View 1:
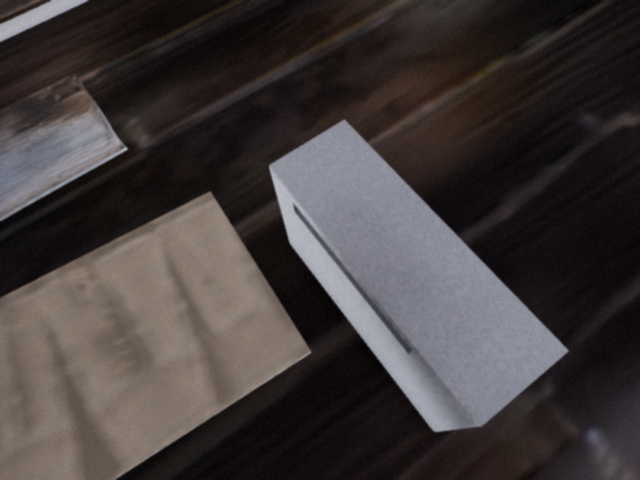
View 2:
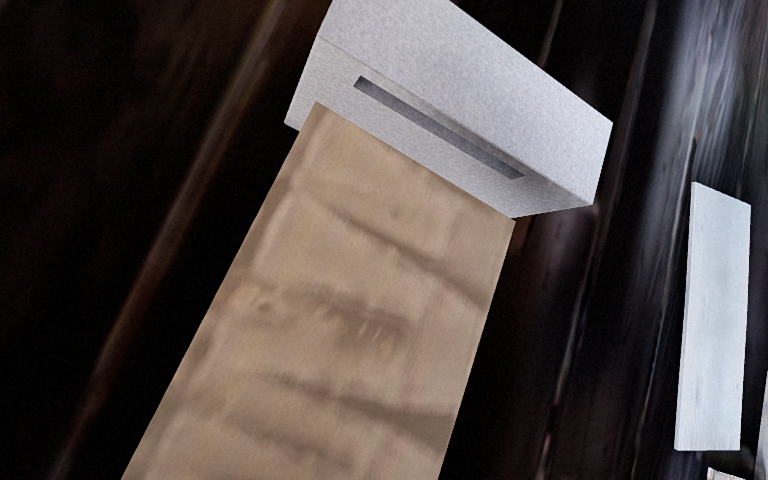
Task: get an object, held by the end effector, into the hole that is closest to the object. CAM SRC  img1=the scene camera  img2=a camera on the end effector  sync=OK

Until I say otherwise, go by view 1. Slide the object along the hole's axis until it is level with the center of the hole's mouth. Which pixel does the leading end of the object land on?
(324, 220)
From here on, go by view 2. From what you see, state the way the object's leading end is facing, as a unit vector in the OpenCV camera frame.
[0.36, -0.89, 0.26]
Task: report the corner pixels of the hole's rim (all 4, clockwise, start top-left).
(360, 75), (525, 175), (511, 180), (352, 86)
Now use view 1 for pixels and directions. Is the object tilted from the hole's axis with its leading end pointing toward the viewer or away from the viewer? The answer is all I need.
Away
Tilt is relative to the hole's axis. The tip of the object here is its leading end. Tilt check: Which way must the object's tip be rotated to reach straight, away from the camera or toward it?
The tip must be rotated 2° toward the camera.
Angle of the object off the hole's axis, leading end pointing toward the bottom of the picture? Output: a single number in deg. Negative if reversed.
4
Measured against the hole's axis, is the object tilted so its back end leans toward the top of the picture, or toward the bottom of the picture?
Up
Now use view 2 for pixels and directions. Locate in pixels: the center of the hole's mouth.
(444, 133)
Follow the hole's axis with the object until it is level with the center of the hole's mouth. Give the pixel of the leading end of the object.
(453, 85)
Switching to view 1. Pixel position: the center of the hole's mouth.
(347, 273)
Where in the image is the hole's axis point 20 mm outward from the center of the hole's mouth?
(301, 305)
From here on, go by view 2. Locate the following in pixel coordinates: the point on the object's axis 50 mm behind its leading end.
(351, 351)
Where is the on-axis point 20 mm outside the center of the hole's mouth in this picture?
(426, 184)
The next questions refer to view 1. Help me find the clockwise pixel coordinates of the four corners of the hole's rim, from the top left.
(292, 201), (411, 349), (408, 354), (294, 211)
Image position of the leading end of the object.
(256, 265)
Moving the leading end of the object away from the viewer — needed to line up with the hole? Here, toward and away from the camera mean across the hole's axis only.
Yes
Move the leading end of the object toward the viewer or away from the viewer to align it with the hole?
Away
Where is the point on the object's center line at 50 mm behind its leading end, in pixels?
(102, 353)
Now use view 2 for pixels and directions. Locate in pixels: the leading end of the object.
(423, 168)
